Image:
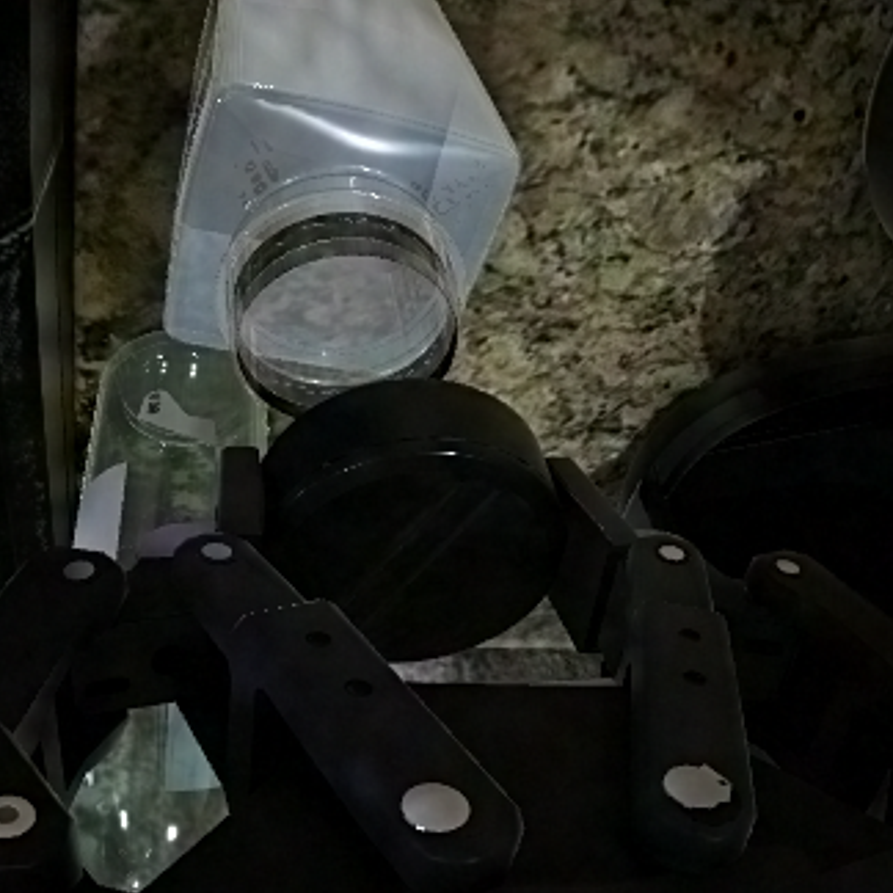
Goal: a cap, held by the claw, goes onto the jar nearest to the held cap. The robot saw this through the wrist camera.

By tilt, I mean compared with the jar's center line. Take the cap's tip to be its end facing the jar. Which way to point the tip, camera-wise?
Toward the camera.
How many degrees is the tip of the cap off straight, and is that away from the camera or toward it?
6°, away from the camera
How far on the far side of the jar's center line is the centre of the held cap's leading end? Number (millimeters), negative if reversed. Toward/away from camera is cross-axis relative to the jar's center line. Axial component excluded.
8.4
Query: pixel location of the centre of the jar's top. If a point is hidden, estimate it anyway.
x=347, y=347
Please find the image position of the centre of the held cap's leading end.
x=400, y=494
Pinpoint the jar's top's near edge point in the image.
x=331, y=249
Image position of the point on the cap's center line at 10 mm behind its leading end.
x=407, y=533
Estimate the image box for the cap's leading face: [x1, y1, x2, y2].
[253, 375, 542, 590]
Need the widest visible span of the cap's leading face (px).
293
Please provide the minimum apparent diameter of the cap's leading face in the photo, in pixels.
211
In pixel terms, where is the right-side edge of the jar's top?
x=465, y=330
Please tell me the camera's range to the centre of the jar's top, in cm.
18.8 cm
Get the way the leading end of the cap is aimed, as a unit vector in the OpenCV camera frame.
[-0.01, -0.65, 0.76]
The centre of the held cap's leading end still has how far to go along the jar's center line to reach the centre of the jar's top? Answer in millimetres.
34.0 mm
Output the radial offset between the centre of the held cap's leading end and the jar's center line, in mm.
10.4
